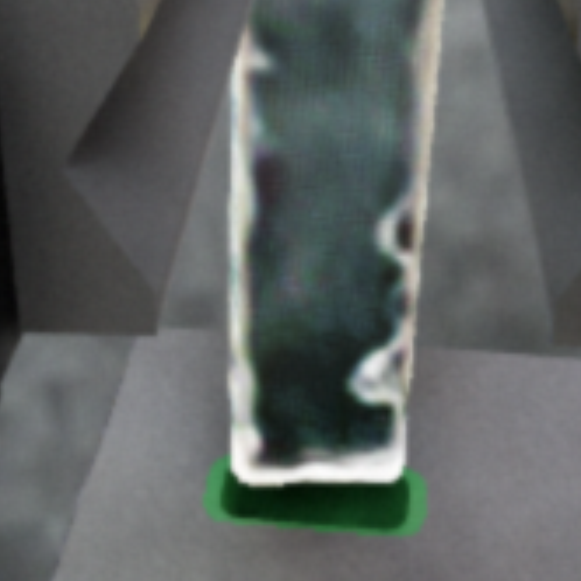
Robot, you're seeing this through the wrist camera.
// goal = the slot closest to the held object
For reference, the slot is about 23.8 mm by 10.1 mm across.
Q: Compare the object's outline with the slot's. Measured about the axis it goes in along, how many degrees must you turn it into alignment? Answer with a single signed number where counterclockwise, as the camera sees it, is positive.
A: -8 degrees

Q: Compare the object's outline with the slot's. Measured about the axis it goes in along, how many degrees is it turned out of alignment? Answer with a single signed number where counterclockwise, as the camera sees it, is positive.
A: +8 degrees
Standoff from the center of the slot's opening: 2.2 mm
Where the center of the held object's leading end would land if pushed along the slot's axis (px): (317, 481)
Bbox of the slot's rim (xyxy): [220, 459, 409, 530]
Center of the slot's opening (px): (315, 493)
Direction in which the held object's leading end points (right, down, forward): [-0.03, 0.87, 0.49]
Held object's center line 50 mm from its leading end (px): (328, 128)
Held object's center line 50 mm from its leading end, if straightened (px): (322, 131)

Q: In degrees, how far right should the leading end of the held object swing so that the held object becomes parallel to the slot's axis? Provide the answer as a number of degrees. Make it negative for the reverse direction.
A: 1

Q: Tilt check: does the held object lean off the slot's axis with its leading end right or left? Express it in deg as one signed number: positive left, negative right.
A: 1
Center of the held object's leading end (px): (317, 469)

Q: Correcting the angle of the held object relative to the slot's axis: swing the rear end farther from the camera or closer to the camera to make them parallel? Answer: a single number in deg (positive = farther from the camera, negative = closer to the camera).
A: -1

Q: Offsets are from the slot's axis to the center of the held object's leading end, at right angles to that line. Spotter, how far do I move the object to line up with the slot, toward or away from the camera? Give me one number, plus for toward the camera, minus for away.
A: +2.0 mm

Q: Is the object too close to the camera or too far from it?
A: Too far
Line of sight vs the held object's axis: 46 deg
